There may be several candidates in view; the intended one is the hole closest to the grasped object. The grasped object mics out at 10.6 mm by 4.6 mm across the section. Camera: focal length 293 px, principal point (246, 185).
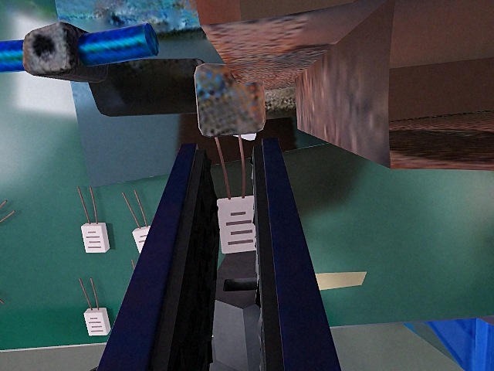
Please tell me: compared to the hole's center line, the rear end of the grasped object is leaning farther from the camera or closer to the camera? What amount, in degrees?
0°

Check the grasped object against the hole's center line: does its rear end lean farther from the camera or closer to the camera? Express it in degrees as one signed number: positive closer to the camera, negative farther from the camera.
0

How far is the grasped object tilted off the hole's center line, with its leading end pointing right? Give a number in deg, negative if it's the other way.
0

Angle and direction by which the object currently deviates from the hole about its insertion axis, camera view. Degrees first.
7° counterclockwise

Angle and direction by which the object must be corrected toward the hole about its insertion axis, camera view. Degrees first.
7° clockwise

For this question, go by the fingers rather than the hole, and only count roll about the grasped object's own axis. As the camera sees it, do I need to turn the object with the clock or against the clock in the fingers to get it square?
with

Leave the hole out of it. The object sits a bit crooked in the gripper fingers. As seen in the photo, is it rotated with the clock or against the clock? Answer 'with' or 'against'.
against

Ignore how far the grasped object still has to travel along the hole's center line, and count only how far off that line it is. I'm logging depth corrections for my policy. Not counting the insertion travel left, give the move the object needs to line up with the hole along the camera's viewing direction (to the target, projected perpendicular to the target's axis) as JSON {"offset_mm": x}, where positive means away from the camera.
{"offset_mm": 2.1}

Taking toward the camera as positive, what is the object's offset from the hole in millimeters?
2.1 mm
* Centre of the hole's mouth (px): (244, 284)
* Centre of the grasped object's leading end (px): (240, 248)
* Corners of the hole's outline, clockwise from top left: (224, 279), (264, 276), (265, 289), (222, 291)
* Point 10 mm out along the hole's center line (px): (241, 253)
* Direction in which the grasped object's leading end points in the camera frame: [0.07, 0.96, 0.26]
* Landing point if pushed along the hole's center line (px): (244, 288)
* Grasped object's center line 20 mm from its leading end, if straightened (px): (234, 179)
